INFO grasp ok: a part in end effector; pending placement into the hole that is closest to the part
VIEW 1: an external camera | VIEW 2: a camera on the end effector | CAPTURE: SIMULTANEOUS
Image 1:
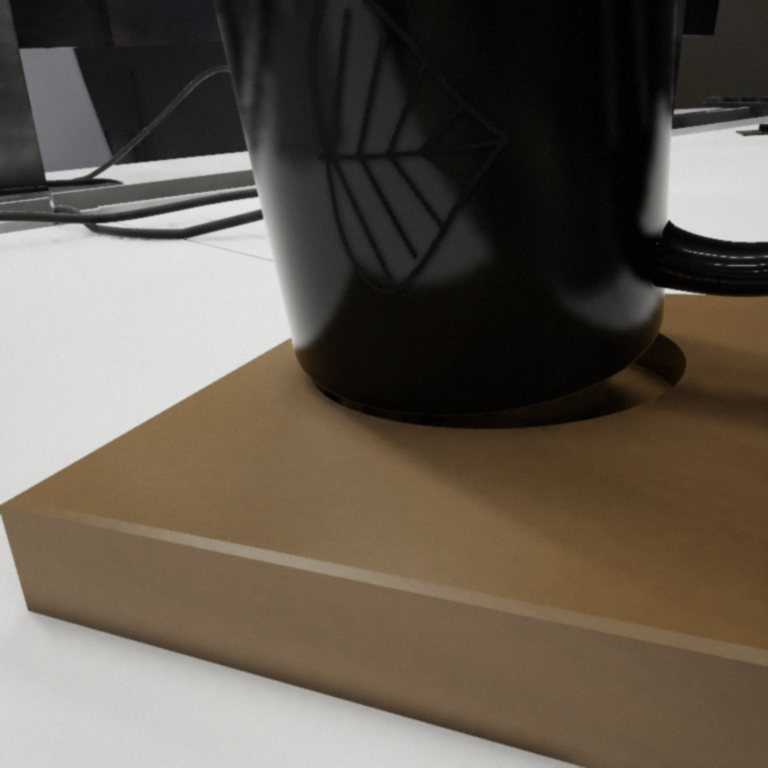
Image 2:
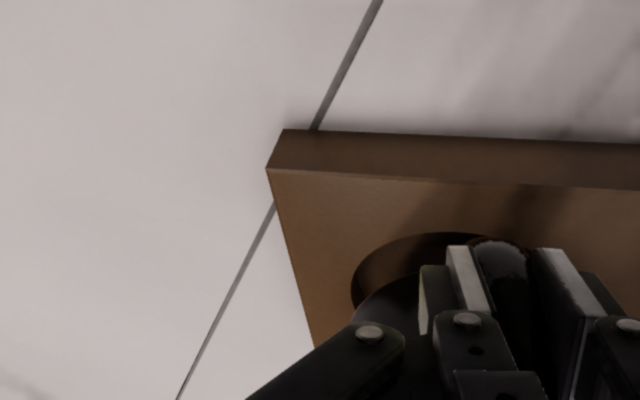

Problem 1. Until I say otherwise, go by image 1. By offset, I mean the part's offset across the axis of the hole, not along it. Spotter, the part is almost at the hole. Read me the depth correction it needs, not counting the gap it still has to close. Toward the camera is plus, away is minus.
+1.0 mm

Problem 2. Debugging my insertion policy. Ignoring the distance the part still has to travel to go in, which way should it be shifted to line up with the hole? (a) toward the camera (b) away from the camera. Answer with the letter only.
a

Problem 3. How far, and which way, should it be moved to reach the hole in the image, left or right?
4.1 mm right

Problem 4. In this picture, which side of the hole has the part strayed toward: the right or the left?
It has strayed toward the left.

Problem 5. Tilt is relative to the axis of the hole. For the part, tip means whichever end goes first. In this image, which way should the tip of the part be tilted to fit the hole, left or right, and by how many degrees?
Left, 3 degrees

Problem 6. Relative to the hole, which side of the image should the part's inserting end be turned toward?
Left

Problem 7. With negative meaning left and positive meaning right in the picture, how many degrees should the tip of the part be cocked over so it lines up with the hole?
-3°

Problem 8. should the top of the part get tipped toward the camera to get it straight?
no
